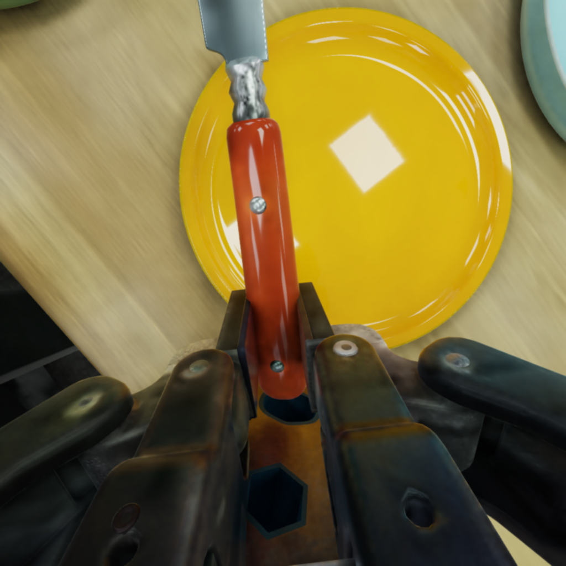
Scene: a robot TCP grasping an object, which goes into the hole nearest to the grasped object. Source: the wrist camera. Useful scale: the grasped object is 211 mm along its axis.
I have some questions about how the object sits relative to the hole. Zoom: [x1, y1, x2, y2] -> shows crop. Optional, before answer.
[160, 230, 390, 460]
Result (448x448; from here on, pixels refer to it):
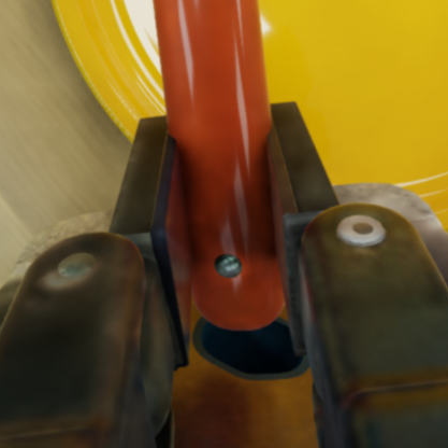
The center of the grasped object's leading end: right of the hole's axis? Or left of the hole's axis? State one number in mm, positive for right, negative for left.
-2.2
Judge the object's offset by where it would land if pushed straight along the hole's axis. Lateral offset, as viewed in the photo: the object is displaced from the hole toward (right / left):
Left
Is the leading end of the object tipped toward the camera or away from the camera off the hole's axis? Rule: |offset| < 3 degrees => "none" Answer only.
away
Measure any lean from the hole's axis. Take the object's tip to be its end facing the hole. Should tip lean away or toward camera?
toward
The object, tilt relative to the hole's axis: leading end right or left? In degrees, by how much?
right, 13 degrees
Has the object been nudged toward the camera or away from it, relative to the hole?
Toward it
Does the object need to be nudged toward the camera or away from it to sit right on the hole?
Away from it
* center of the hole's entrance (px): x=252, y=341
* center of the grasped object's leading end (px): x=243, y=321
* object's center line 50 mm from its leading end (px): x=211, y=60
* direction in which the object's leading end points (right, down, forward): [0.10, 0.94, 0.32]
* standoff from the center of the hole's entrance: 6.4 mm
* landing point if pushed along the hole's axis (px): x=239, y=349
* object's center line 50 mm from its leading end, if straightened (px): x=284, y=58
